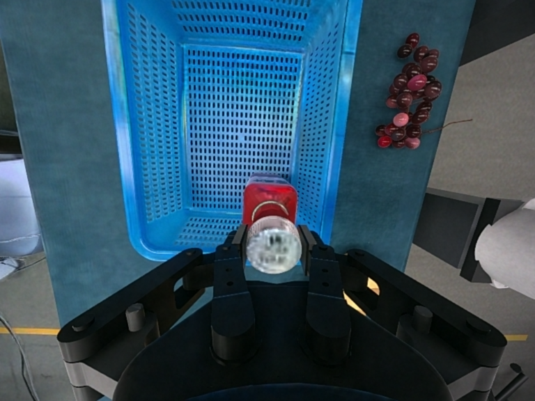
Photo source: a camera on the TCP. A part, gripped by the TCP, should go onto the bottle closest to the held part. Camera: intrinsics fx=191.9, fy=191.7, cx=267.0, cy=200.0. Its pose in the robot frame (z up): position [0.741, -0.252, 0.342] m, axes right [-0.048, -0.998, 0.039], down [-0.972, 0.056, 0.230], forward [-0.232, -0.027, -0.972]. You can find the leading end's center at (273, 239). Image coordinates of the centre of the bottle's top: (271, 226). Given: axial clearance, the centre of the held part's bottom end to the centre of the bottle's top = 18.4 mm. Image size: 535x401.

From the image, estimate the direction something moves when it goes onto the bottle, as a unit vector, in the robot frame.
[0.00, 0.00, -1.00]

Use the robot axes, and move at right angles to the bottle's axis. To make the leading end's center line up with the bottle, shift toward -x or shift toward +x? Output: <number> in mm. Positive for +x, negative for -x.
+3.5

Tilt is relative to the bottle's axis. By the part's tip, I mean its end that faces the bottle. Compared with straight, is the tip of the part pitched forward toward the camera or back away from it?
The tip is pitched forward toward the camera.

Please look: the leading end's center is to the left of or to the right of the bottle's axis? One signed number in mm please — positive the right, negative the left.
-0.6

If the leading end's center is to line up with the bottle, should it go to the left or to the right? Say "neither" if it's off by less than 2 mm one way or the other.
neither

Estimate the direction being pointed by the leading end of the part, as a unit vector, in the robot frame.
[0.15, -0.05, -0.99]

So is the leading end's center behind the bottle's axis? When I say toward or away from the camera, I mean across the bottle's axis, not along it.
yes

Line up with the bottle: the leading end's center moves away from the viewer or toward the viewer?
toward

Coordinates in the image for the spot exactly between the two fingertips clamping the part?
(273, 238)

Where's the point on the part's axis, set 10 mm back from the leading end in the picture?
(273, 246)

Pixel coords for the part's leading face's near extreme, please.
(269, 216)

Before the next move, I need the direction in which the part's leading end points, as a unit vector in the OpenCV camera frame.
[0.00, -0.38, 0.93]

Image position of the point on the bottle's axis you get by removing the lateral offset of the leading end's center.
(273, 234)

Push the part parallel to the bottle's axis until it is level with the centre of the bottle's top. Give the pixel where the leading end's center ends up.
(271, 230)
